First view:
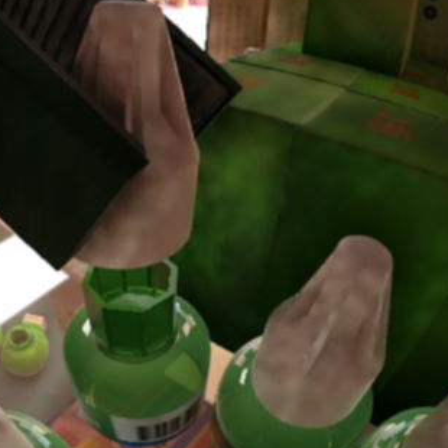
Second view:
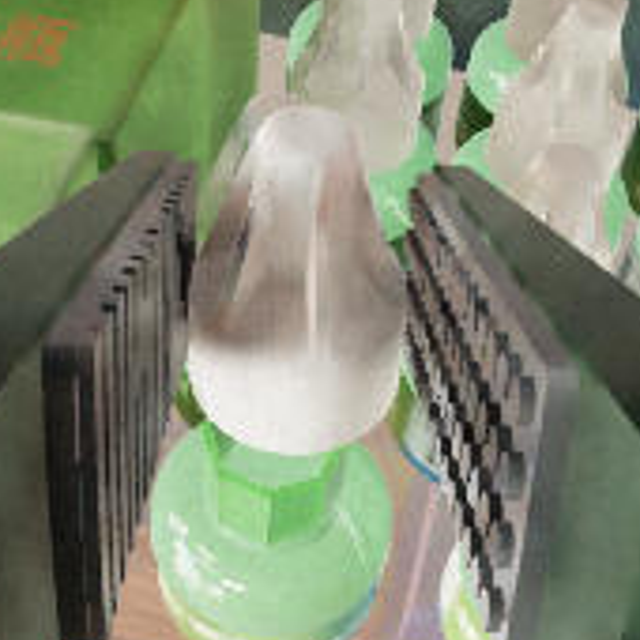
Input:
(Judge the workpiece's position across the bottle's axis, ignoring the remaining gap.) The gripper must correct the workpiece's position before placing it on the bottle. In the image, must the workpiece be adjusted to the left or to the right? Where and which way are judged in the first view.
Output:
To the right

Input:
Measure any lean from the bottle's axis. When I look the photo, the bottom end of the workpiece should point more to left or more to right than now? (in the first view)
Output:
right

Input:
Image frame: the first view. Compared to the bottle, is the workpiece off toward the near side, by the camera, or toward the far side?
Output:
Toward the near side, 1.6 mm.

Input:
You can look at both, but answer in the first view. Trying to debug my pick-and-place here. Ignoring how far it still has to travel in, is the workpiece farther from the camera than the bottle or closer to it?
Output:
Closer

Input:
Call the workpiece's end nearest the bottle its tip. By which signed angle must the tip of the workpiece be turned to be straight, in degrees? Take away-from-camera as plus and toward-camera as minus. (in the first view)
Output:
-1.7°

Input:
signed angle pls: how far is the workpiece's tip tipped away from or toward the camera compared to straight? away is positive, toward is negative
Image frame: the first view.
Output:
+1.7°
